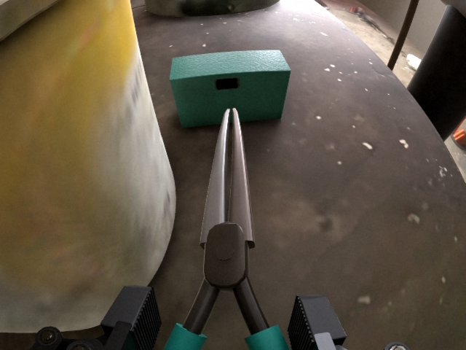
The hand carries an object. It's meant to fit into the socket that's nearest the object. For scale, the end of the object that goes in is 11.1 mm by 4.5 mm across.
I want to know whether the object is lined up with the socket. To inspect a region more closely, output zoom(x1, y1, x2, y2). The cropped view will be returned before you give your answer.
zoom(130, 60, 280, 210)
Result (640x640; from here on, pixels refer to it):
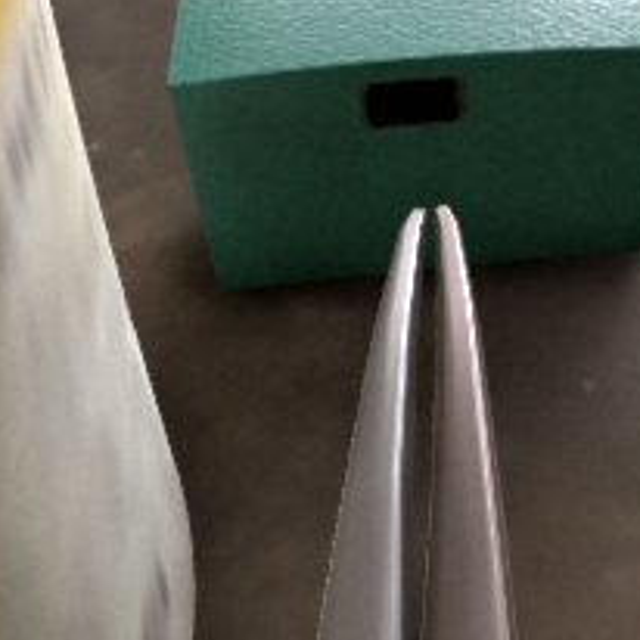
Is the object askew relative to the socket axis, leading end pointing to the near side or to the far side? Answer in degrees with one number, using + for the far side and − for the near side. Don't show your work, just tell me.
10
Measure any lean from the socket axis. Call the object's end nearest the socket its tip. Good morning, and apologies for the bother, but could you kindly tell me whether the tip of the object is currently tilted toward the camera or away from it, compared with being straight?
Away
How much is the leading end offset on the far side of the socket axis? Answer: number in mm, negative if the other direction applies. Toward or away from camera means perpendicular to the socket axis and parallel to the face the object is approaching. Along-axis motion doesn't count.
-2.8
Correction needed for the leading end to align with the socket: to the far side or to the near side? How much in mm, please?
2.8 mm to the far side
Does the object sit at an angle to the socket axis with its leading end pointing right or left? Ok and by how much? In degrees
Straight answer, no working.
6 degrees right
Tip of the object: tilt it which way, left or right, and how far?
6° to the left
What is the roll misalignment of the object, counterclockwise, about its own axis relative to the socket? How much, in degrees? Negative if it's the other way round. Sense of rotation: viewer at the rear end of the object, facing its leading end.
8
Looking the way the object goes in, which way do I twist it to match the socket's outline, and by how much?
Clockwise, 8°
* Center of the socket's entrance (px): (413, 102)
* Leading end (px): (430, 214)
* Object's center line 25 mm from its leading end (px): (427, 332)
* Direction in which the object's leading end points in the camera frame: [0.01, -0.77, 0.64]
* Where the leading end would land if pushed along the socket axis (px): (408, 89)
